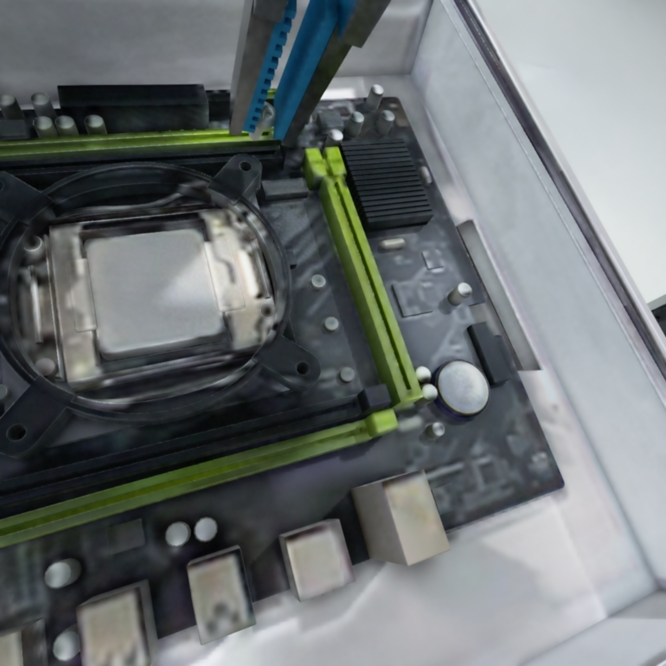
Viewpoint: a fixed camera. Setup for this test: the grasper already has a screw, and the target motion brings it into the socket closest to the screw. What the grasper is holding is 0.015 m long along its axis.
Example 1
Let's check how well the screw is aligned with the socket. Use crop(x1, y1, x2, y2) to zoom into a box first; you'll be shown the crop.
crop(180, 50, 320, 190)
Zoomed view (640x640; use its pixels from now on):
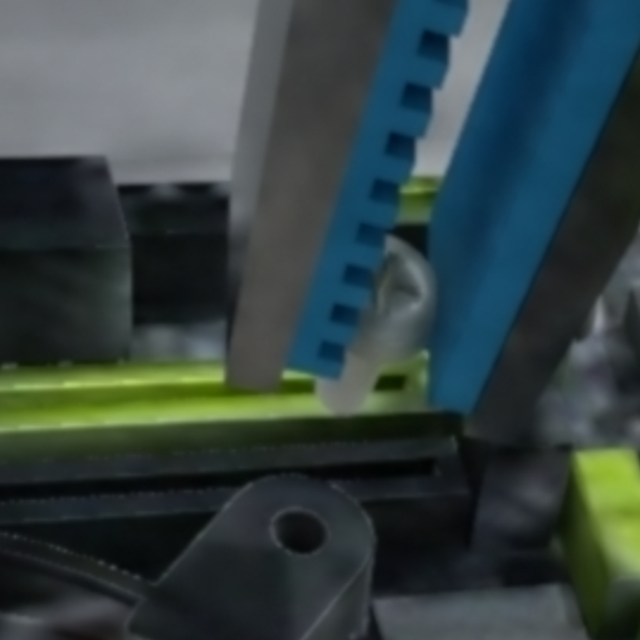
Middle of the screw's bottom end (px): (340, 393)
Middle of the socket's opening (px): (300, 531)
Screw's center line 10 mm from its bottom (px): (369, 323)
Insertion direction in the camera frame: [-0.23, 0.37, 0.90]
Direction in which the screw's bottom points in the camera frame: [-0.36, 0.10, 0.93]
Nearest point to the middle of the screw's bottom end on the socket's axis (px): (310, 413)
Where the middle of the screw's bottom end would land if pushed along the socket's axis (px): (327, 511)
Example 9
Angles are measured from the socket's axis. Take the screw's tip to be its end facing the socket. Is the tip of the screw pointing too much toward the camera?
No
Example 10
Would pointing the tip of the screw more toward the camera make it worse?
No
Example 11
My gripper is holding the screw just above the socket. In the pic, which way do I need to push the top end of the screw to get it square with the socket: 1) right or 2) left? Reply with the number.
2
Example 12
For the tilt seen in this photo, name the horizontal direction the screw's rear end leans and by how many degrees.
Right, 8°
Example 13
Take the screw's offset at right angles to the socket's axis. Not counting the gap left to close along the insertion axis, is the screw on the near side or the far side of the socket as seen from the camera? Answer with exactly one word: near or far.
far
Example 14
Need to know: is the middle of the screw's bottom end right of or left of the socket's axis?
Right
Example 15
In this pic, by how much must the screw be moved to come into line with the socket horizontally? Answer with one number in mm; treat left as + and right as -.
+2.0 mm
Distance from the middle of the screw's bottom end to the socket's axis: 3.2 mm
